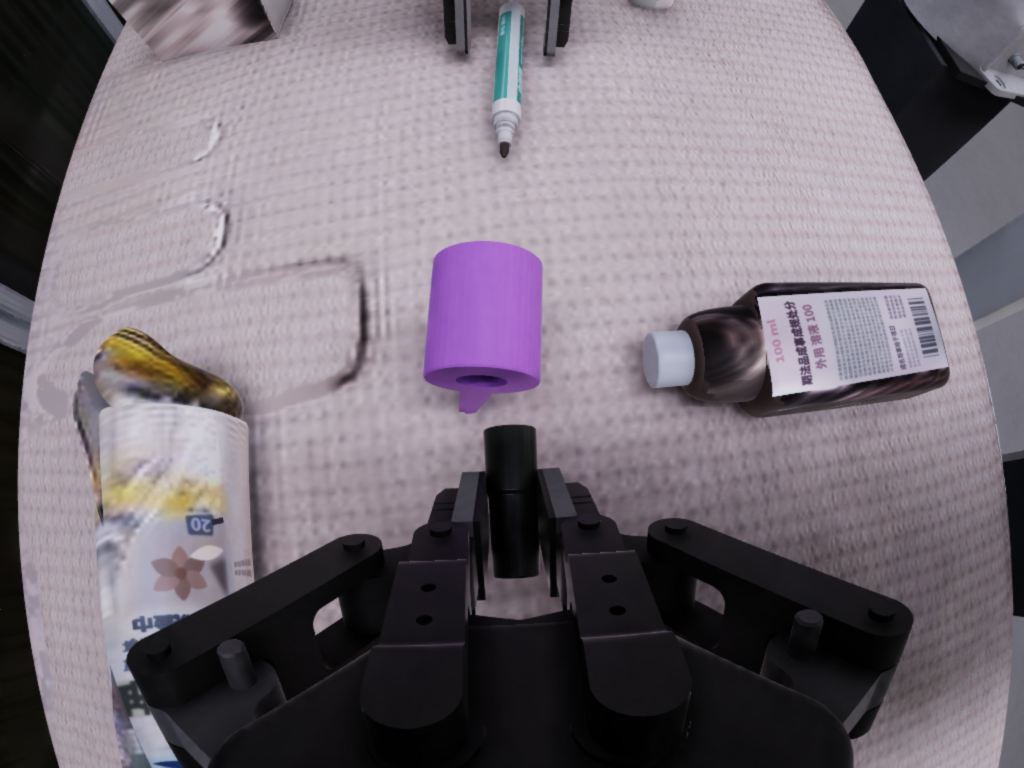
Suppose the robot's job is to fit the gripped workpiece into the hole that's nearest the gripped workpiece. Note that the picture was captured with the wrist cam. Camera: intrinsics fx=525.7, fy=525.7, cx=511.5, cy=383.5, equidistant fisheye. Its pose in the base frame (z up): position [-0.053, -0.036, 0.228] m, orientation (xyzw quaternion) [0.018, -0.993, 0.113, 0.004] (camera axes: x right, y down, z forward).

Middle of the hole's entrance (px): (481, 381)
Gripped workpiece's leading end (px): (509, 429)
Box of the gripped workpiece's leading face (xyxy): [483, 424, 536, 434]
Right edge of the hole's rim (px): (507, 382)
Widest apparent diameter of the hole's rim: 52 px
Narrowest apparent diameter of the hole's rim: 12 px
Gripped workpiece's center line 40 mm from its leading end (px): (516, 563)
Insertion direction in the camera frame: [0.04, -0.97, 0.22]
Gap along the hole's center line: 16 mm
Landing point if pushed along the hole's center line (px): (511, 377)
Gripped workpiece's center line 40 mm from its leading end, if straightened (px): (504, 563)
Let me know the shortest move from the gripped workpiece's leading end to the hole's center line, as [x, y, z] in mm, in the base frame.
[9.4, 0.0, -7.1]
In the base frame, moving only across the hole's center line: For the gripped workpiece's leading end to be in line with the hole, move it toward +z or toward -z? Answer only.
-z
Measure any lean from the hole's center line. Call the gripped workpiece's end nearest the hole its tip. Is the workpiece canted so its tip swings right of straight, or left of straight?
Left
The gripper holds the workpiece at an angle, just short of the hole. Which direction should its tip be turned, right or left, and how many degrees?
Right, 4.7 degrees
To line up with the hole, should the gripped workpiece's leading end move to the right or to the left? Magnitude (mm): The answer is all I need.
Left, 9 mm
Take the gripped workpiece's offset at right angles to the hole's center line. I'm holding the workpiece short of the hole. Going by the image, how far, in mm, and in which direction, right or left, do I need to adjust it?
9 mm, left
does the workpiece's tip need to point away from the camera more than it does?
no
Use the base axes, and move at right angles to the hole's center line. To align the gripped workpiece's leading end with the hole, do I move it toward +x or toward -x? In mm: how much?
+x, 9 mm
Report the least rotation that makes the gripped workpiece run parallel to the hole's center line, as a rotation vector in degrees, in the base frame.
[-3, 0, -5]
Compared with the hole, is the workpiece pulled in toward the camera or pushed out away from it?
Pulled in
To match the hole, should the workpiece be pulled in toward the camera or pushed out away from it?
Pushed out
